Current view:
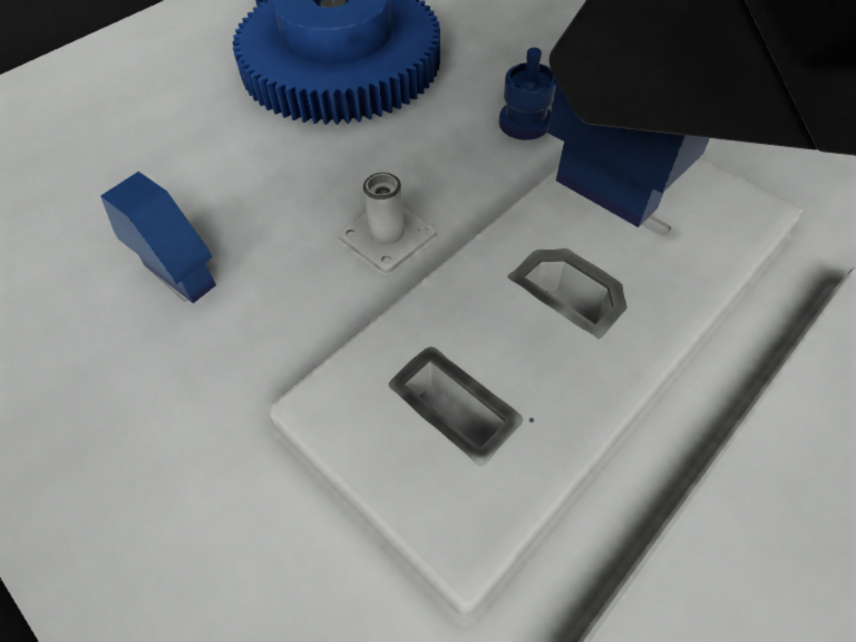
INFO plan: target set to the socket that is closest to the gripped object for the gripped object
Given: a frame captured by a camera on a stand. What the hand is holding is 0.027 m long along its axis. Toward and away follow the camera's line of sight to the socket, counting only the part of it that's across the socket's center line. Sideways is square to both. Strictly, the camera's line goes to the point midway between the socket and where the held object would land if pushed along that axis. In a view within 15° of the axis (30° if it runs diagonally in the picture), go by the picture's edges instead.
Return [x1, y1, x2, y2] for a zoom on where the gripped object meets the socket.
[470, 50, 800, 380]
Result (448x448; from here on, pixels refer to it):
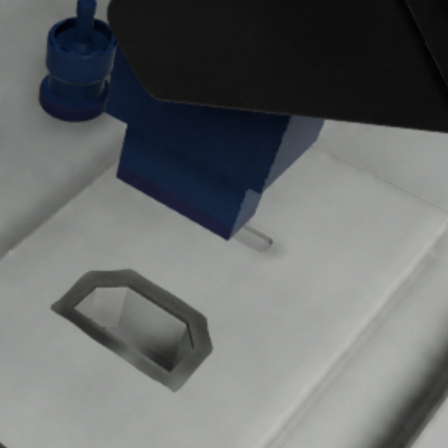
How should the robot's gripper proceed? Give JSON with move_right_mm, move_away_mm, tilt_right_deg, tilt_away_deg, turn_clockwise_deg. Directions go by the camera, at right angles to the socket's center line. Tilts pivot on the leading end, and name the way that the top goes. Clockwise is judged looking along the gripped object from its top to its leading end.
{"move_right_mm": -1.6, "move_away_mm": 0.3, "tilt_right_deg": 0, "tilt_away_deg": 0, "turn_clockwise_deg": 0}
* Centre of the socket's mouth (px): (138, 320)
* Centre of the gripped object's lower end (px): (187, 191)
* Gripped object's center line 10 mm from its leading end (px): (207, 128)
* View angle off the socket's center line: 39.6 deg
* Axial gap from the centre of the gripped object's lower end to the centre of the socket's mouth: 0.027 m
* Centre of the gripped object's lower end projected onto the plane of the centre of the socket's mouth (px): (148, 324)
